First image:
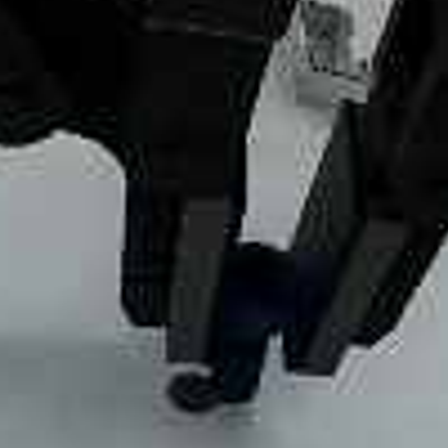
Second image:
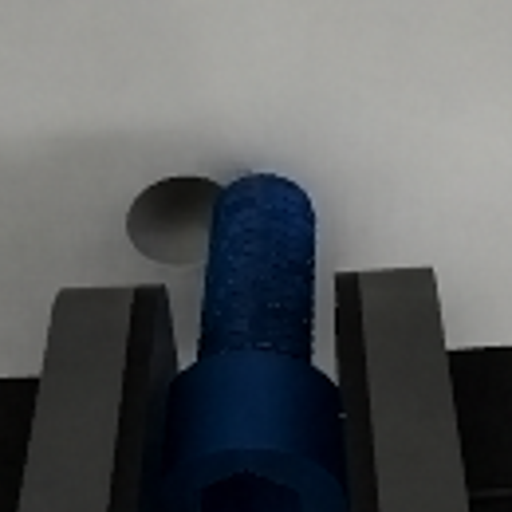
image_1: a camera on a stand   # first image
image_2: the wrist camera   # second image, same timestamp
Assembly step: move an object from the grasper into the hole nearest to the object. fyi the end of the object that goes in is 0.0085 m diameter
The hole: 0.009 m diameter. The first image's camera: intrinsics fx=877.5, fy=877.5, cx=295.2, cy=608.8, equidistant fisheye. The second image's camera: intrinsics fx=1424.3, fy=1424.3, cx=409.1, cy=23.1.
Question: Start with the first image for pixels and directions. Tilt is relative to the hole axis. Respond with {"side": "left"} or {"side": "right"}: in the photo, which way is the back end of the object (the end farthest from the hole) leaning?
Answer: {"side": "left"}
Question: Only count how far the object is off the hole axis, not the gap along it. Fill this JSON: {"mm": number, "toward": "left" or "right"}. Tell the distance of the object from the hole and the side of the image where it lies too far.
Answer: {"mm": 6, "toward": "right"}
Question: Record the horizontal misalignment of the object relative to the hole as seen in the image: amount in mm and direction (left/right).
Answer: 6 mm right
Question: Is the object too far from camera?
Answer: Yes
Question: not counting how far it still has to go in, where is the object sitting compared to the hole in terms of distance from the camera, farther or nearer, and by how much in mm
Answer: farther, 3 mm
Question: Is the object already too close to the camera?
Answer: No
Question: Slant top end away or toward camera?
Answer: away
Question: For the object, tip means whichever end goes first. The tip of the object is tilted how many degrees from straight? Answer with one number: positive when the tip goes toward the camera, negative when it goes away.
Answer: -9°
